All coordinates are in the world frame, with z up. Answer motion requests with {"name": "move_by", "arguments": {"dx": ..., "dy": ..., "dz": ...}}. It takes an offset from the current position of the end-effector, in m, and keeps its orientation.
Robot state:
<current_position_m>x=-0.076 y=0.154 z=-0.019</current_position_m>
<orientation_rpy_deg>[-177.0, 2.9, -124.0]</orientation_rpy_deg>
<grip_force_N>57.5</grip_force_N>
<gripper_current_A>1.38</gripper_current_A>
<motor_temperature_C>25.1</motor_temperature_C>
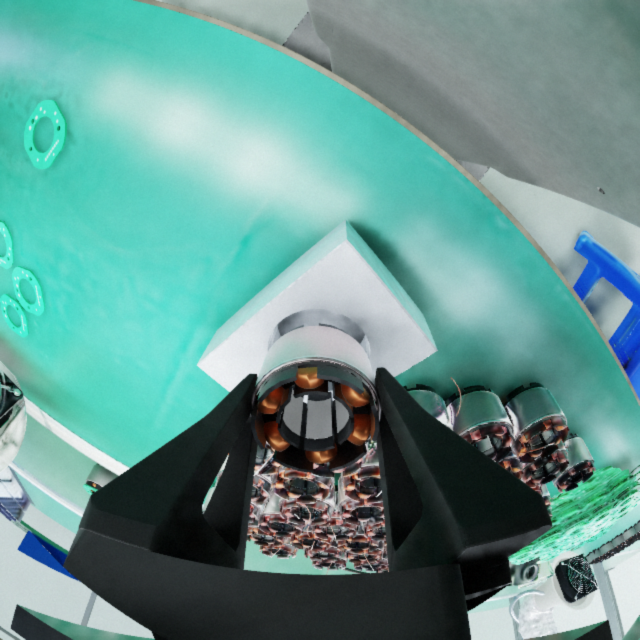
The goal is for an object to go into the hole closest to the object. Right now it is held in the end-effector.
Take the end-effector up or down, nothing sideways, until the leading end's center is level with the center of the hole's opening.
{"name": "move_by", "arguments": {"dx": 0.000, "dy": 0.000, "dz": -0.010}}
